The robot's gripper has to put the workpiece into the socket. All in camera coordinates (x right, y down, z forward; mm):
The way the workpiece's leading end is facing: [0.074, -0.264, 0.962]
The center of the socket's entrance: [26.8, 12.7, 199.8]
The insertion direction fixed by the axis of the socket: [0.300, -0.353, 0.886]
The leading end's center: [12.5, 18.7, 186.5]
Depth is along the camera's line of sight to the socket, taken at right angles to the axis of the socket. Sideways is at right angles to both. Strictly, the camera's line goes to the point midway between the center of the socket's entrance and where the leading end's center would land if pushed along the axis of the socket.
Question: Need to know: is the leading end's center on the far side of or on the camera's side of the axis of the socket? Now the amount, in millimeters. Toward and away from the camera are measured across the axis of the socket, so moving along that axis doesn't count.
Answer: far side, 4.0 mm
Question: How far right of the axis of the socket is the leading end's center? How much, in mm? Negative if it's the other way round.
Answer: -8.4
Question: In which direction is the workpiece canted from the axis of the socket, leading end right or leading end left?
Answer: left
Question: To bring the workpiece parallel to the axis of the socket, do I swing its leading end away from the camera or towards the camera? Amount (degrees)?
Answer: towards, 10.8 degrees
